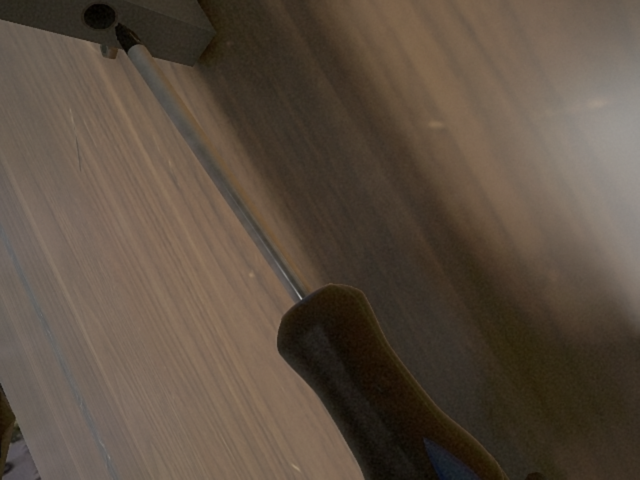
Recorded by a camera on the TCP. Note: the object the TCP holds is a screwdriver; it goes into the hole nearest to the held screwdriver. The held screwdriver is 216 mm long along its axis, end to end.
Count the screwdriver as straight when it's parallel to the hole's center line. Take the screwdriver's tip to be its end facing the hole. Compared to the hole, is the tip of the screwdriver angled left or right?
Left.
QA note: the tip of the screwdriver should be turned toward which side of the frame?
Right
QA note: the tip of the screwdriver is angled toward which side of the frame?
Left
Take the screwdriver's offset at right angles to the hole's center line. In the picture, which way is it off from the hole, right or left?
right
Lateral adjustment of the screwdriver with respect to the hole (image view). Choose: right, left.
Left
